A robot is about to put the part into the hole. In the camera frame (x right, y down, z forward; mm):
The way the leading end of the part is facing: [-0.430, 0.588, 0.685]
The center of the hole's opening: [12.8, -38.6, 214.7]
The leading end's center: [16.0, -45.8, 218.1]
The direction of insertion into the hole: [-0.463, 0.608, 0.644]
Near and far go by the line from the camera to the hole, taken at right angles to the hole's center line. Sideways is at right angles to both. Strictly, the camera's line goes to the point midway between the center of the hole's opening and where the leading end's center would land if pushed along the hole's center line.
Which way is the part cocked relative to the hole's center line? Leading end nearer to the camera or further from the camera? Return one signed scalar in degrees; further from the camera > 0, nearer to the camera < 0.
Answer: 3
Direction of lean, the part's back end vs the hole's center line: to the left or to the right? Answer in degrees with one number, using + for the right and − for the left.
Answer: -1
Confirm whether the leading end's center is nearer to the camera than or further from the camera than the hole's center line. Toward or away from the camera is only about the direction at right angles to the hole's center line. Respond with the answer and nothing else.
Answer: Further
